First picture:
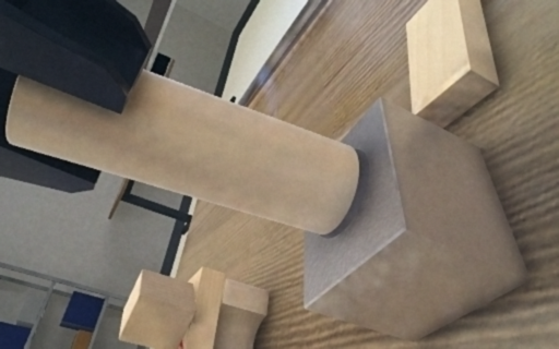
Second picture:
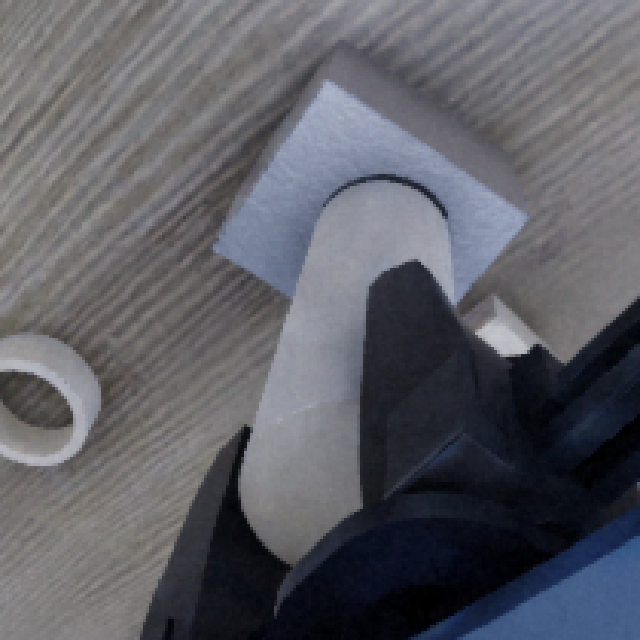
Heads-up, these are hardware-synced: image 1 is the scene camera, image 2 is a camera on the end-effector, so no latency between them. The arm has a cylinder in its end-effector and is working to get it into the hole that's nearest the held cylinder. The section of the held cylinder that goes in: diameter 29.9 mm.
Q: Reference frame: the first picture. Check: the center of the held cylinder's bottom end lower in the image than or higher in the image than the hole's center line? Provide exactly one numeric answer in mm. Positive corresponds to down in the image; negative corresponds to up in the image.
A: 0

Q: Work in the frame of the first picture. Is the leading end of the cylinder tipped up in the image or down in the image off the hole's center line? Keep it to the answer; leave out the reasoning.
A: Up
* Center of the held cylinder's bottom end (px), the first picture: x=332, y=189
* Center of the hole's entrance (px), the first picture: x=340, y=193
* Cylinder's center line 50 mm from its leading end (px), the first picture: x=182, y=138
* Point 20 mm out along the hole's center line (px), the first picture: x=286, y=170
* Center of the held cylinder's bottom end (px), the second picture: x=381, y=245
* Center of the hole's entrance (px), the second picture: x=383, y=239
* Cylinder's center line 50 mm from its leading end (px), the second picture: x=368, y=354
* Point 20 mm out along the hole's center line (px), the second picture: x=380, y=280
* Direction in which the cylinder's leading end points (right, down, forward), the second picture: [0.09, -0.48, 0.87]
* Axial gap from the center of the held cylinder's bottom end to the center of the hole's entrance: 3 mm
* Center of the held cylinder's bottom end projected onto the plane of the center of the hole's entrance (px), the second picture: x=381, y=240
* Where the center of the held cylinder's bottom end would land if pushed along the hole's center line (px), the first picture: x=340, y=192
